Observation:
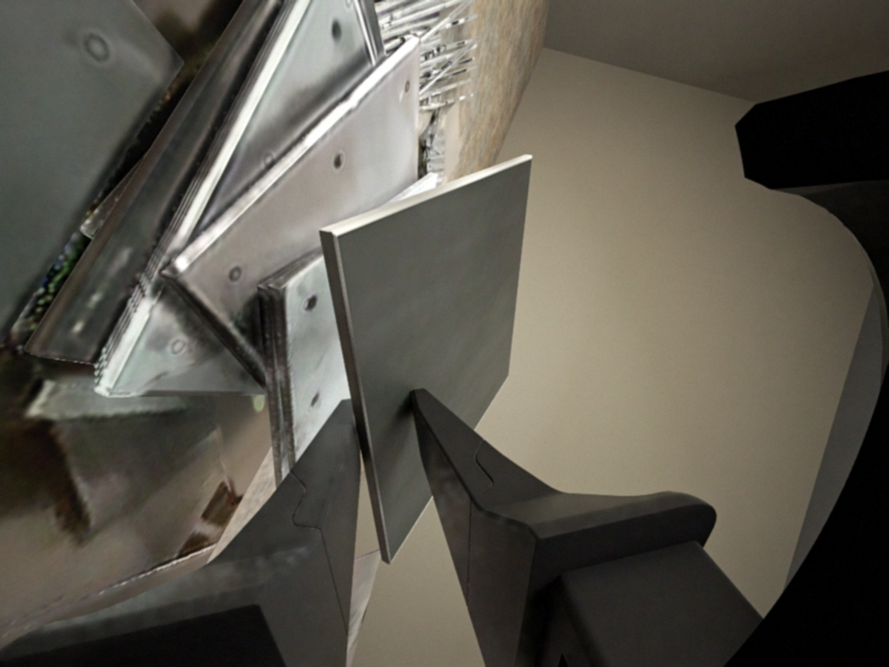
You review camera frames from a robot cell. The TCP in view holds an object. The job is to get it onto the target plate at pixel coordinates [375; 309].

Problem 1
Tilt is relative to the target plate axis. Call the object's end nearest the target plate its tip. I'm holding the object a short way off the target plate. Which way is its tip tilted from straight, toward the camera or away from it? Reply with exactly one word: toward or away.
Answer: away
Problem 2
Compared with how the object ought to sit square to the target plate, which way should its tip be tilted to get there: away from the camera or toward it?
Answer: Toward it
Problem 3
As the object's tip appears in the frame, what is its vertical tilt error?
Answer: Tip tilted down
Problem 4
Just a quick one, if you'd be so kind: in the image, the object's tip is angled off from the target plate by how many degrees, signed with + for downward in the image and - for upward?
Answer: +4°
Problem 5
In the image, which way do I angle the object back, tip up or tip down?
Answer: Tip up
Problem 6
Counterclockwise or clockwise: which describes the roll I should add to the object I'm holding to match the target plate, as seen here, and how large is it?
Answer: Counterclockwise, 3°.
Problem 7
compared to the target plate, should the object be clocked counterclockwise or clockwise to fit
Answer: counterclockwise
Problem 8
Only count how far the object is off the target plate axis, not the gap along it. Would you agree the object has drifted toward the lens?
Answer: Yes
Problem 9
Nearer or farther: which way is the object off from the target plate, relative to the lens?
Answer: Nearer
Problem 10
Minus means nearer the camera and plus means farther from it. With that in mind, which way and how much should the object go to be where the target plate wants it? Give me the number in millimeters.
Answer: +16 mm
